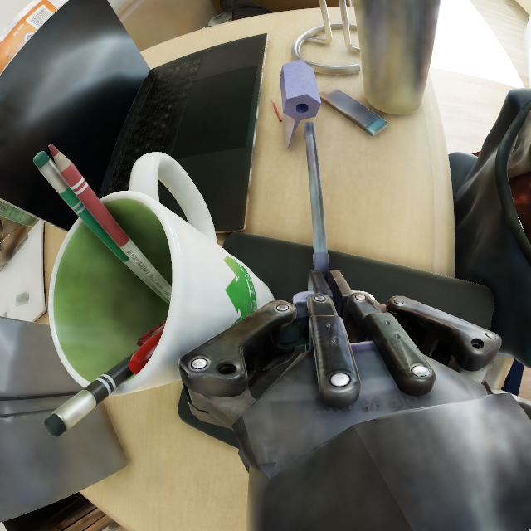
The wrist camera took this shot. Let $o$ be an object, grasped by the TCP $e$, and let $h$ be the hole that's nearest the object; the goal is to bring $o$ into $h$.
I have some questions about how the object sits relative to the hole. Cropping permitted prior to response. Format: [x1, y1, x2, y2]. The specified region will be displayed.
[260, 80, 360, 180]
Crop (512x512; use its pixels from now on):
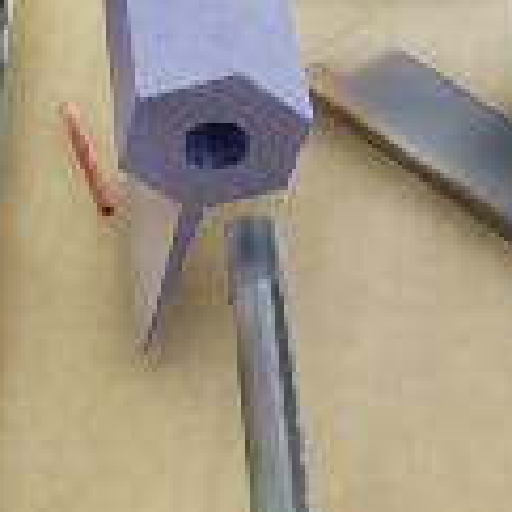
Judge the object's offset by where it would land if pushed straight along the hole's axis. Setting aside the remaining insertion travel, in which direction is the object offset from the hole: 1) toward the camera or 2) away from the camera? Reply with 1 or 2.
1
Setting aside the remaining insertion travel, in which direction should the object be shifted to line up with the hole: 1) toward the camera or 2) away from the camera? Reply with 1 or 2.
2
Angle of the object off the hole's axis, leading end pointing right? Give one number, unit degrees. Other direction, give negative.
1
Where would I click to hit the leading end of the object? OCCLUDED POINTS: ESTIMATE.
(250, 227)
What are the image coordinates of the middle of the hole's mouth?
(215, 145)
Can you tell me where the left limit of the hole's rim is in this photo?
(180, 149)
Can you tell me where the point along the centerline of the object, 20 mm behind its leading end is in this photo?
(261, 321)
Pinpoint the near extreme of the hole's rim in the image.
(211, 121)
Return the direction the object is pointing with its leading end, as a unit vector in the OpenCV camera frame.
[-0.01, -0.98, 0.22]
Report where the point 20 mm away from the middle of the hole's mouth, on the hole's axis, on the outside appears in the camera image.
(227, 226)
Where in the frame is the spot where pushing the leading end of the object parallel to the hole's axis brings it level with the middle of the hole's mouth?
(235, 131)
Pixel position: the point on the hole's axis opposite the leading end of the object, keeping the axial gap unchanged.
(229, 241)
